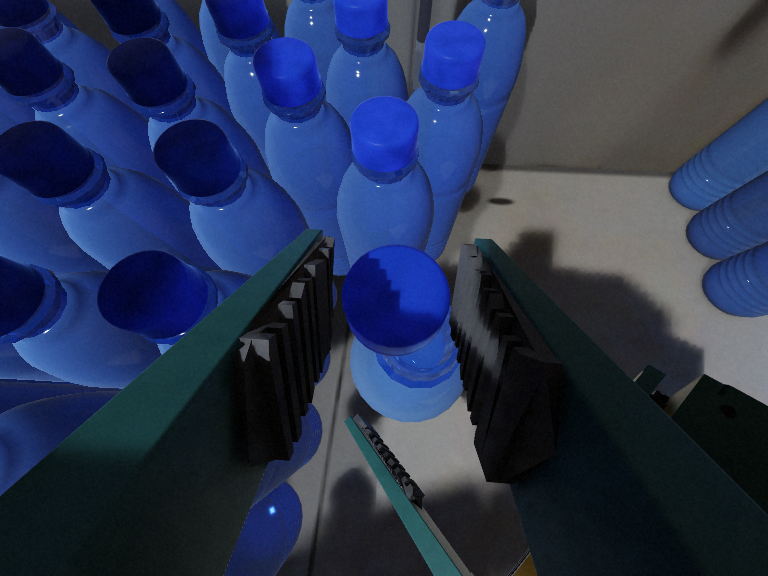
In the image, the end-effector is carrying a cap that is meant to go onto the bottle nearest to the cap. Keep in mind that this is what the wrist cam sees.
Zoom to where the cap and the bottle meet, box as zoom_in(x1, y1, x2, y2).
zoom_in(260, 200, 500, 440)
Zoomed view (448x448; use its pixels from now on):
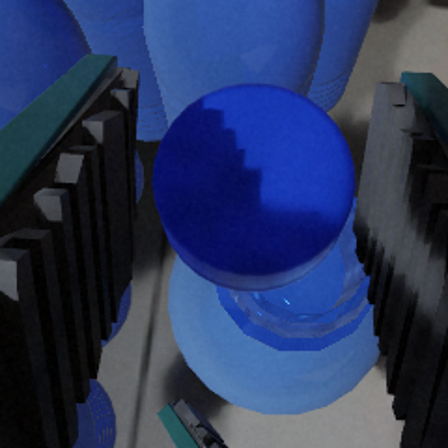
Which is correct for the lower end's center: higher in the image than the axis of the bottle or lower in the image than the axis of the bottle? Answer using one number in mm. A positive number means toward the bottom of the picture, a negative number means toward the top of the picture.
-6.8
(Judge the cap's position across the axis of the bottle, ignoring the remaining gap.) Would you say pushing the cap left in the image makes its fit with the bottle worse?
Yes
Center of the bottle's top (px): (305, 246)
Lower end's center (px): (252, 199)
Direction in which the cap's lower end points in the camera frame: [0.01, 0.35, 0.94]
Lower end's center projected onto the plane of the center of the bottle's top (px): (251, 205)
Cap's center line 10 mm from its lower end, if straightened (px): (253, 179)
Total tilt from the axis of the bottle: 1°
